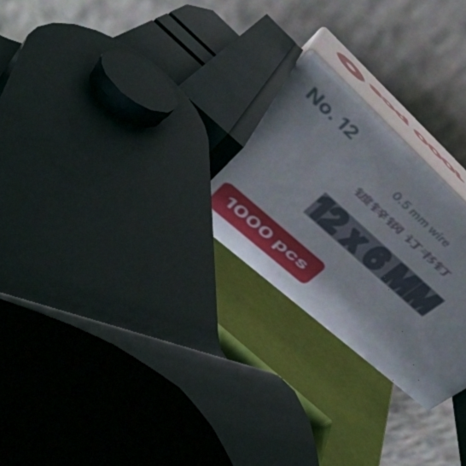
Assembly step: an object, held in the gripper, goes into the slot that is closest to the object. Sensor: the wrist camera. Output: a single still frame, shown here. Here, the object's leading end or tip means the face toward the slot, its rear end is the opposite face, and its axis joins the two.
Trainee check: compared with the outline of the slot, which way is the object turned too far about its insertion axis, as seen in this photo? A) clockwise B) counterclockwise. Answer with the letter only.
B
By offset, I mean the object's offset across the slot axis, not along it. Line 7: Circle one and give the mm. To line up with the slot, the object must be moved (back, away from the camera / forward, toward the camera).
Forward, toward the camera, 0.7 mm
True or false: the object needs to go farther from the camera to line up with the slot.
False
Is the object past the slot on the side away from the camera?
Yes
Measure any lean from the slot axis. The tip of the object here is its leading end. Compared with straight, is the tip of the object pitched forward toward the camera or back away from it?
The tip is pitched forward toward the camera.
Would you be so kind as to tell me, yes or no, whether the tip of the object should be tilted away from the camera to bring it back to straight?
Yes
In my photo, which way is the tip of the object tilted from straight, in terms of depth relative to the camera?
Toward the camera
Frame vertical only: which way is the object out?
Toward the top
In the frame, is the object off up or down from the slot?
up
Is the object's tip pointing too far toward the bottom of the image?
Yes
